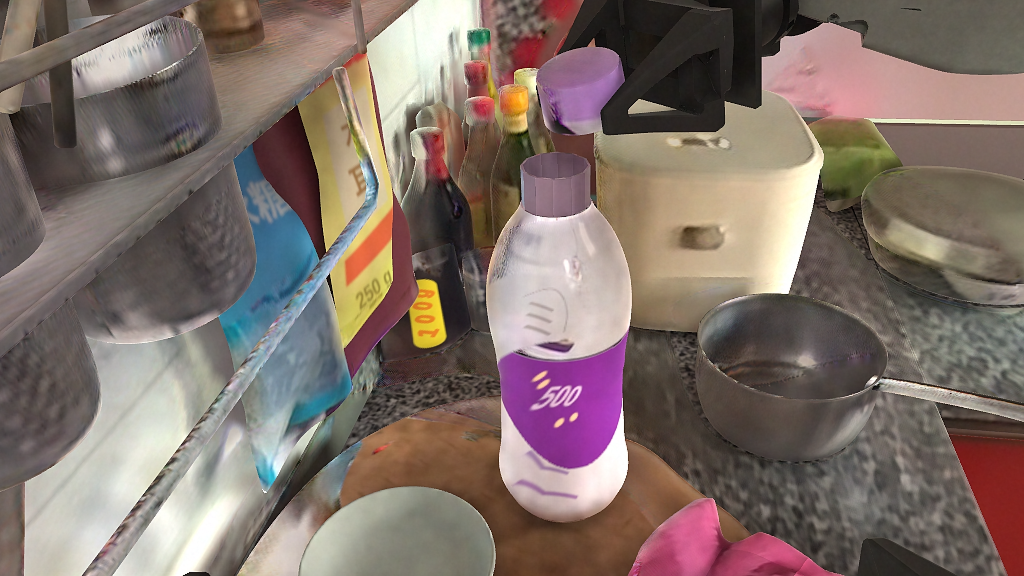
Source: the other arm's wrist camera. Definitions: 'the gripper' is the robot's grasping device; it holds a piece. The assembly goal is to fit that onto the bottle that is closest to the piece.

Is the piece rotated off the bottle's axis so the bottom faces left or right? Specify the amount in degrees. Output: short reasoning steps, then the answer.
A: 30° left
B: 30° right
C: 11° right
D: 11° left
Bottom at [586, 111]
20 mm back along its center line: [580, 79]
If it were straight, that would be at [587, 76]
The difference has a component of 7.1 px left
At about 1.85 px/mm, that's 7.1 / 1.85 = 3.8 mm
Its back end leans asin(3.8 / 20) = 11° that way, so its bottom points right
=> C

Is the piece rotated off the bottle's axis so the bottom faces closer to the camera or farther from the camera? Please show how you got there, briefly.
If it were straight, the piece would be seen about 71° from end-on
It's seen about 61° from end-on
Its back end leans 71 - 61 = 10° closer to the camera, so its bottom points farther from the camera
=> Farther

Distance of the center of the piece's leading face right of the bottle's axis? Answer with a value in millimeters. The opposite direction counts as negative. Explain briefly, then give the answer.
Bottom at [586, 111], bottle at [555, 165]
Gap along the axis ≈ 40.6 mm
Pushed straight on, it lands at [586, 178]
Its miss has a component of 31.1 px right
Scale that way ≈ 1.68 px/mm
Offset = 31.1 / 1.68 = 18.5 mm
=> 18.5

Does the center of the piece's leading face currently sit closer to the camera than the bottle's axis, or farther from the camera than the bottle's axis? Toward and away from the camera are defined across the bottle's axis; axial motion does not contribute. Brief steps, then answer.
Bottom at [586, 111], bottle at [555, 165]
Gap along the axis ≈ 40.6 mm
Pushed straight on, it lands at [586, 178]
Its miss has a component of 14.1 px closer to the camera
Scale that way ≈ 0.68 px/mm
Offset = 14.1 / 0.68 = 20.7 mm
=> Closer
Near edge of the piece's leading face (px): [589, 134]
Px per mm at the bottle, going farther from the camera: 0.7
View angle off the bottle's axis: 67°
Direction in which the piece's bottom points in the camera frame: [0.25, 0.73, 0.64]
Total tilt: 15°
